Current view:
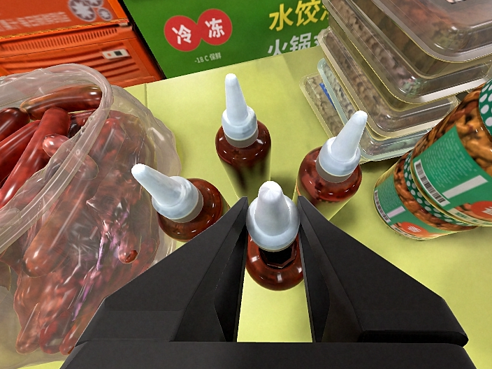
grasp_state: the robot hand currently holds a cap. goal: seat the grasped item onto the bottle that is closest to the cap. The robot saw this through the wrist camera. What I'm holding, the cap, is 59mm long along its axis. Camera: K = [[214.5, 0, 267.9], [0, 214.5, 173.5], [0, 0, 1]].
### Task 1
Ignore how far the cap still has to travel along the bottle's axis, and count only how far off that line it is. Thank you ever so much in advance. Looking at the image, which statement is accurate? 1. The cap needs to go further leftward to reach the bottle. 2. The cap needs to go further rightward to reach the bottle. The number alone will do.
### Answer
2

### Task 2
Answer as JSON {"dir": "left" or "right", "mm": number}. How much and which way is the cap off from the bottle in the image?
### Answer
{"dir": "left", "mm": 2.5}

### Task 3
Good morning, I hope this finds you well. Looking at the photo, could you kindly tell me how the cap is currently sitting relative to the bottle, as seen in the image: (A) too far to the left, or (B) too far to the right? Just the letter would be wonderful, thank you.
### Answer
A

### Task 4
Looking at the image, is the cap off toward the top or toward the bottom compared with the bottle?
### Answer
It's off toward the top of the image.

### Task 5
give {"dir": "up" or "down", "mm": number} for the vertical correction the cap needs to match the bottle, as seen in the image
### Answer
{"dir": "down", "mm": 10.2}

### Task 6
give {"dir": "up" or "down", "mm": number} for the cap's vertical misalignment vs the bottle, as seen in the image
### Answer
{"dir": "up", "mm": 10.2}
